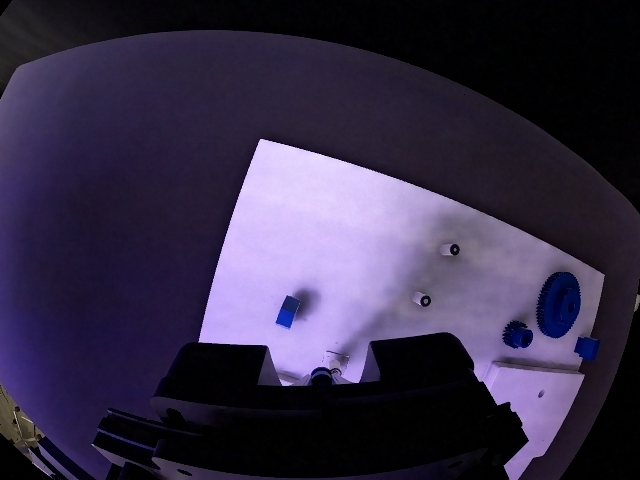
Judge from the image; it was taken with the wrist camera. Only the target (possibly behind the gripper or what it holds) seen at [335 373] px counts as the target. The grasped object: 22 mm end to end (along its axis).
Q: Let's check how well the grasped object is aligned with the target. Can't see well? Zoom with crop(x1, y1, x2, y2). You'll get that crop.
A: crop(290, 320, 390, 420)
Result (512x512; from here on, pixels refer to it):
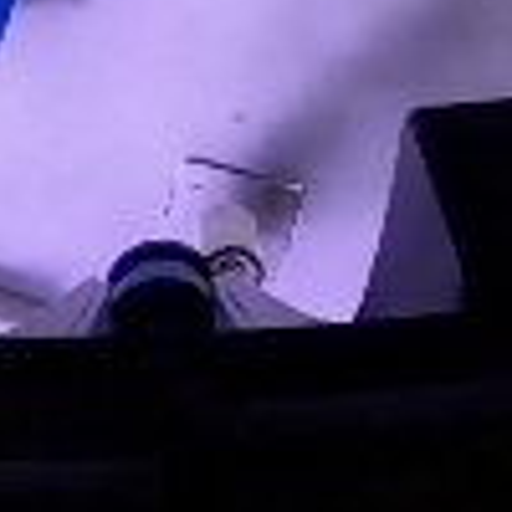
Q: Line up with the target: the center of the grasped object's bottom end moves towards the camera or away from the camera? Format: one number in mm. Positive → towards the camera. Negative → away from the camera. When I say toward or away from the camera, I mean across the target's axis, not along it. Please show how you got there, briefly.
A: Leading end at [162, 292], target at [232, 276]
Gap along the axis ≈ 7.0 mm
Pushed straight on, it lands at [162, 268]
Its miss has a component of 11.4 px towards the camera
Scale that way ≈ 6.74 px/mm
Offset = 11.4 / 6.74 = 1.7 mm
Answer: -1.7
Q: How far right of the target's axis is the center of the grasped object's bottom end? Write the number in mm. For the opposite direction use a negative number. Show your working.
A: Leading end at [162, 292], target at [232, 276]
Gap along the axis ≈ 7.0 mm
Pushed straight on, it lands at [162, 268]
Its miss has a component of 69.0 px left
Scale that way ≈ 7.8 px/mm
Offset = 69.0 / 7.8 = 8.8 mm
Answer: -8.8
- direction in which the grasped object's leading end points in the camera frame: [-0.02, 0.18, 0.98]
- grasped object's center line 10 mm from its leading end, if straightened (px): [162, 328]
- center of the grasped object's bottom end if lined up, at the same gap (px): [234, 299]
